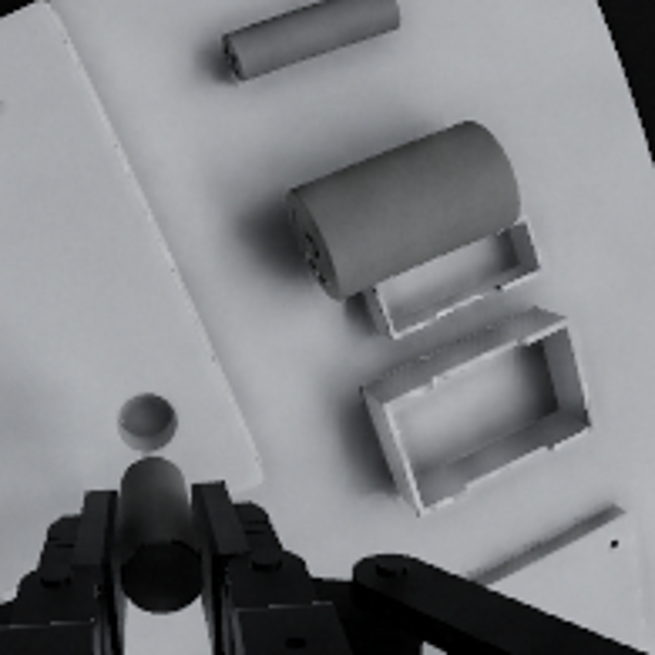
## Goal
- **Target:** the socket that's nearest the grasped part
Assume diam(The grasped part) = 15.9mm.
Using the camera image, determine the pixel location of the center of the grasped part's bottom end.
x=152, y=486

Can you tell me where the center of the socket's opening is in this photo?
x=146, y=423

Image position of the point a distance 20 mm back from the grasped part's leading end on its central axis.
x=156, y=518

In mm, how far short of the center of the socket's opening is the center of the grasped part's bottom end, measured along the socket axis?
Can't tell exactly from this far: about 16 to 38 mm. A closer look would help.

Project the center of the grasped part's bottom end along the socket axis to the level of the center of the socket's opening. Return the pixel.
x=148, y=448

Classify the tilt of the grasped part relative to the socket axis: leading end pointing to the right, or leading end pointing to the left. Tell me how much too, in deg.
0°

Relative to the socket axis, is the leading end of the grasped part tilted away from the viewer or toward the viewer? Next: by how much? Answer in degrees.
1° away

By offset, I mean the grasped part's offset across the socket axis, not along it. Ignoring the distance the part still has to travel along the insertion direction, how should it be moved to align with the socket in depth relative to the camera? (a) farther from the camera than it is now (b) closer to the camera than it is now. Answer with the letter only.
b

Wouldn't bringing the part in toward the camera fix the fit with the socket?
Yes

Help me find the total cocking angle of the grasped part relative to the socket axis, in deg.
1
